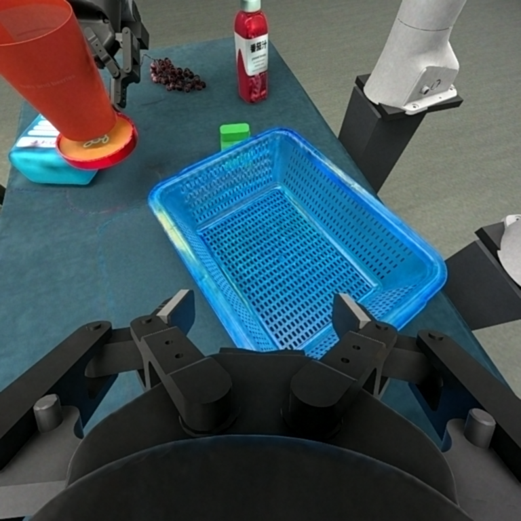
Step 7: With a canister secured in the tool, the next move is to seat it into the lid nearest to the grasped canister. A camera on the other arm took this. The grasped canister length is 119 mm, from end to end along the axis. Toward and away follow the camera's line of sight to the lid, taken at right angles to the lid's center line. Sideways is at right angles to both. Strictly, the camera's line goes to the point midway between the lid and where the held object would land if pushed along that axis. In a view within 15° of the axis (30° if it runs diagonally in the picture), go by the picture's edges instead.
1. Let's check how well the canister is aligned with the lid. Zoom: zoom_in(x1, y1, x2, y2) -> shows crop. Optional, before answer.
zoom_in(0, 0, 210, 210)
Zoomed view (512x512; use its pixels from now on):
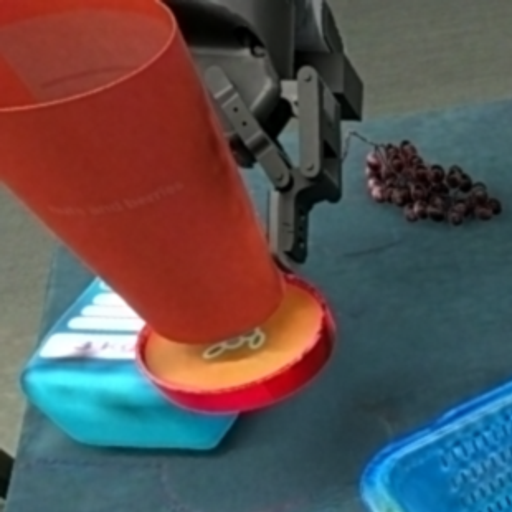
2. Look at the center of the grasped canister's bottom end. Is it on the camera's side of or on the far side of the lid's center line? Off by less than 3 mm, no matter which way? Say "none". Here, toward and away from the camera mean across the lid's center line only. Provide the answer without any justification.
far side
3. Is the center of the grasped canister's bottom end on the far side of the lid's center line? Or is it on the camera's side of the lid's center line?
far side
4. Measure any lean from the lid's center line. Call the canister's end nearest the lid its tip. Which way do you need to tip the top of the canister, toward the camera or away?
away
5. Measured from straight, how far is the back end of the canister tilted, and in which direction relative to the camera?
2.0°, toward the camera
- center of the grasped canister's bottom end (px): [217, 299]
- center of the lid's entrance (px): [232, 327]
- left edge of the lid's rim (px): [142, 364]
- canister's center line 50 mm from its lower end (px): [158, 213]
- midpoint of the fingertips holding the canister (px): [215, 269]
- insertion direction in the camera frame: [0.01, 0.45, 0.89]
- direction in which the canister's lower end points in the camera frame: [-0.01, 0.42, 0.91]
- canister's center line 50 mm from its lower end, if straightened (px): [158, 211]
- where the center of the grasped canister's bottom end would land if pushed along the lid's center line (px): [228, 315]
